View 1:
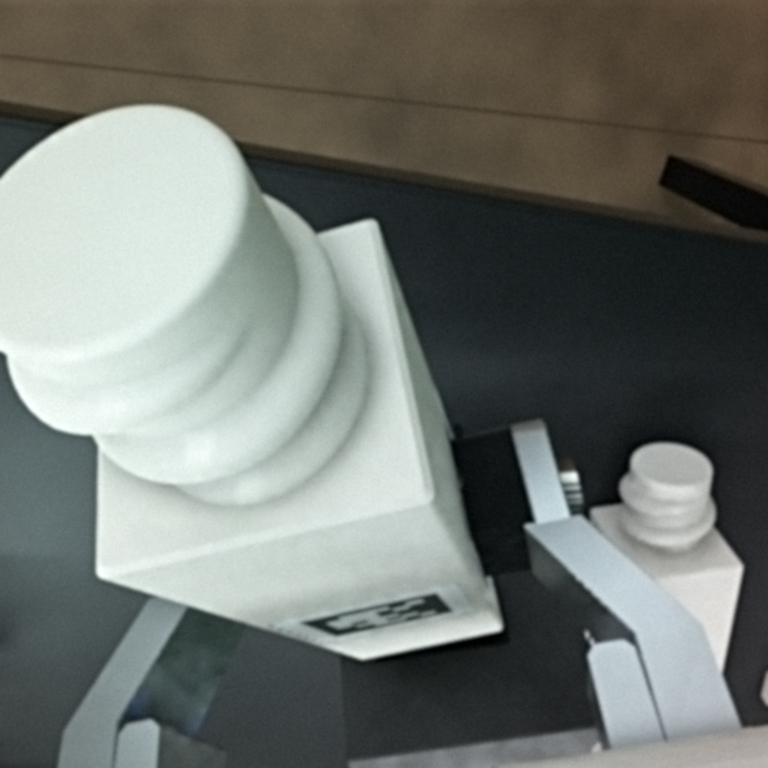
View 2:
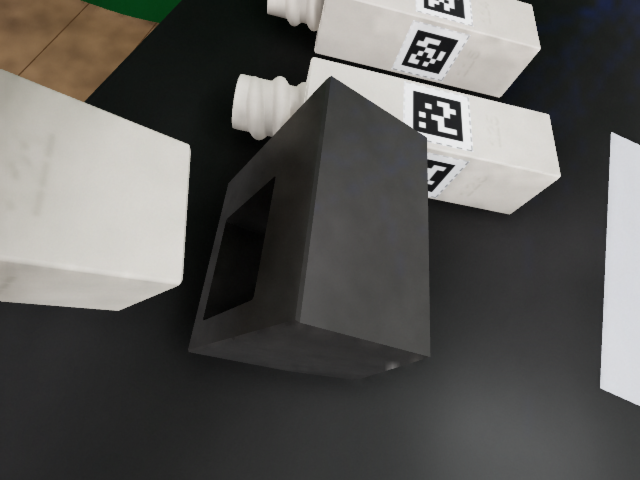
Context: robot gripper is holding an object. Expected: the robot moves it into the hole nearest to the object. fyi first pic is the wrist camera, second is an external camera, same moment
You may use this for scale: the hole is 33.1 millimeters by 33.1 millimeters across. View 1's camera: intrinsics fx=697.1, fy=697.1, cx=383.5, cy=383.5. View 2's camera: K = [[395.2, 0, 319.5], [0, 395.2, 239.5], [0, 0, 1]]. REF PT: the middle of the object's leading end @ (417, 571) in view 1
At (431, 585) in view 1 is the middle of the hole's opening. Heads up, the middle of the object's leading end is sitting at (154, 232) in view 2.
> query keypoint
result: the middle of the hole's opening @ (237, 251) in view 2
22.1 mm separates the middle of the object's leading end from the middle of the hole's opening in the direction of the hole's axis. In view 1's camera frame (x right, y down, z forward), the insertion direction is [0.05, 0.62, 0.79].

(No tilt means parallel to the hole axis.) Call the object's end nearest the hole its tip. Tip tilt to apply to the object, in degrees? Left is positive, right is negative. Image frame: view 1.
+9°
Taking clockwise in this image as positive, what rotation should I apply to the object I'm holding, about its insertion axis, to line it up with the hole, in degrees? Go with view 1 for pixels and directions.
+2°
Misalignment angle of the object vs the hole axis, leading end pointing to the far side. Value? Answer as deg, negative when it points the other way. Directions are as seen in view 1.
13
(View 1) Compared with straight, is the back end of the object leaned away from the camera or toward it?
Toward the camera
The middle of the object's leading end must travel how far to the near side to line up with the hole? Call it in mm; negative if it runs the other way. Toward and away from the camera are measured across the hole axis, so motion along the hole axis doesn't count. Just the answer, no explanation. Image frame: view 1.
-5.6
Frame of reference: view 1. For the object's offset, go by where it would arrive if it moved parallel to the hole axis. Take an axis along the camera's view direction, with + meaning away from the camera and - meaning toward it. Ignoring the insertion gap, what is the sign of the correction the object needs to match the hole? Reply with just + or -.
+
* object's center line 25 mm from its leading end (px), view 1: (395, 547)
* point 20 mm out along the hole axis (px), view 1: (431, 552)
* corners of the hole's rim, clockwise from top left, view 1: (360, 534), (483, 518), (511, 643), (373, 661)
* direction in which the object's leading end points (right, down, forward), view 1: [0.21, 0.42, 0.88]
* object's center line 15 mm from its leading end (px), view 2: (81, 216)
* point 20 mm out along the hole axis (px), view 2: (162, 226)
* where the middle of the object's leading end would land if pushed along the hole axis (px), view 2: (242, 260)
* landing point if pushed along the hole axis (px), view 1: (418, 607)
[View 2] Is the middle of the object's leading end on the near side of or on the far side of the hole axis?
near side
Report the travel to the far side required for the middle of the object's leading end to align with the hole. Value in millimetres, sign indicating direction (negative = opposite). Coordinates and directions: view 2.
6.3
